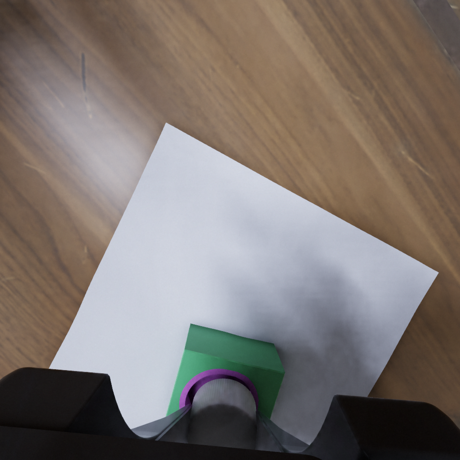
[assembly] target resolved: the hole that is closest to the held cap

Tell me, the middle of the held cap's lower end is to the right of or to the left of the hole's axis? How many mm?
Right, 4 mm
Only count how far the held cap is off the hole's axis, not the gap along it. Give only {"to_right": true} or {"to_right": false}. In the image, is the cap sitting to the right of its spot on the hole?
{"to_right": true}
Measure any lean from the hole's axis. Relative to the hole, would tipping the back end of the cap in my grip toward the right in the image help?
Yes
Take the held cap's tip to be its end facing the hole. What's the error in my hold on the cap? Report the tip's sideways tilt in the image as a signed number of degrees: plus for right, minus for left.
5°
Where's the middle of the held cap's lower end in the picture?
[225, 407]
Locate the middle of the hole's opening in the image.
[219, 404]
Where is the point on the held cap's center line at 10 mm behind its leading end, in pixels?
[224, 423]
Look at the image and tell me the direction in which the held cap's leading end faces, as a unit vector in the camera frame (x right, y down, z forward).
[0.03, -0.11, 0.99]
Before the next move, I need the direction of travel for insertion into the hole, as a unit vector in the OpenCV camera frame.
[-0.05, -0.11, 0.99]
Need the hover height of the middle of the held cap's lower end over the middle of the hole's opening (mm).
2 mm
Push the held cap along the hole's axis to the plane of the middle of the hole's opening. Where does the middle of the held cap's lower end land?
[225, 405]
